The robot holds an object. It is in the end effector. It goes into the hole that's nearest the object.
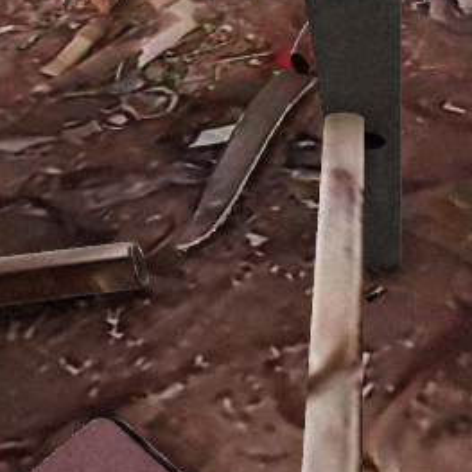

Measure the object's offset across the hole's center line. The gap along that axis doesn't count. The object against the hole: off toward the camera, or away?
toward the camera
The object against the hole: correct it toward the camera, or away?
away
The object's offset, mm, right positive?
-7.5 mm
